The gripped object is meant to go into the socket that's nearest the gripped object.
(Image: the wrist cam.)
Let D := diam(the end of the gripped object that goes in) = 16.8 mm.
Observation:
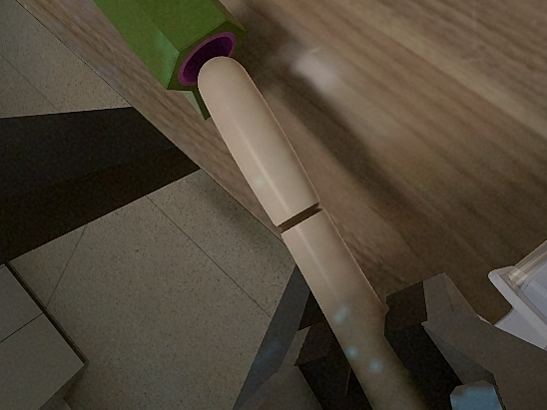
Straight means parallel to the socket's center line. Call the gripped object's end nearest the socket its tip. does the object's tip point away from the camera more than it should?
yes
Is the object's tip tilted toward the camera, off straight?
No.
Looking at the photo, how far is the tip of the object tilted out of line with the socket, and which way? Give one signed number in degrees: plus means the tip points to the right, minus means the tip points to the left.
9°
